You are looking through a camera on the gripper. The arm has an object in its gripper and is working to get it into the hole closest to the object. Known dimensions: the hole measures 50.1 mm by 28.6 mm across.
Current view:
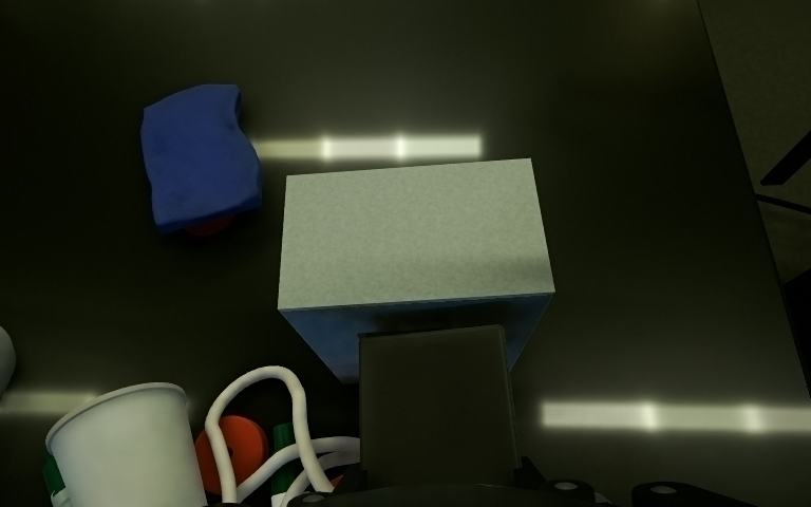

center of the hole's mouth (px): (424, 339)
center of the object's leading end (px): (434, 339)
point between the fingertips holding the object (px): (440, 494)
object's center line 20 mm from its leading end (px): (438, 400)
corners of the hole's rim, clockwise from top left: (356, 333), (491, 325), (484, 345), (366, 352)
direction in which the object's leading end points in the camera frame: [-0.05, -0.91, 0.40]
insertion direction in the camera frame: [-0.04, -0.90, 0.43]
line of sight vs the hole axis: 74°
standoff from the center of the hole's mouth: 7.9 mm
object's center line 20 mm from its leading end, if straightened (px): (438, 400)
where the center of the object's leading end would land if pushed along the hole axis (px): (432, 317)

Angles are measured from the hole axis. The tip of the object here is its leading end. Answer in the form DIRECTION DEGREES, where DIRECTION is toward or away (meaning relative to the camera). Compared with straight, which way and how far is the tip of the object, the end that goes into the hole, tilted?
toward 2

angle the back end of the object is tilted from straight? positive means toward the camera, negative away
-2°

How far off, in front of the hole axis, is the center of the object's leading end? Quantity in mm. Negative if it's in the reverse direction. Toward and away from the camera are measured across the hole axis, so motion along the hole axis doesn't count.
27.5

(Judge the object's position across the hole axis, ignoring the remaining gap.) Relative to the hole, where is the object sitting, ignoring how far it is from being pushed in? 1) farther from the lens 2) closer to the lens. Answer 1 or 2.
2

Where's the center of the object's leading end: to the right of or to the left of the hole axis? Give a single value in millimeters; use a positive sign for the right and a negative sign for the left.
3.7

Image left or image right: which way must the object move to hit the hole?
Image left

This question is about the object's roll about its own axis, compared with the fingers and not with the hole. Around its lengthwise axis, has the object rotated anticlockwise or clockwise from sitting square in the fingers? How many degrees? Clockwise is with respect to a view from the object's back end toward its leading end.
anticlockwise, 7°

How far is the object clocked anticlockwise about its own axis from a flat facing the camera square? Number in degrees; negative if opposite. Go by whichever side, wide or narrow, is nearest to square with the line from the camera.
7

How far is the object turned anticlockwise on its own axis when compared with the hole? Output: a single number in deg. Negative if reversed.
8
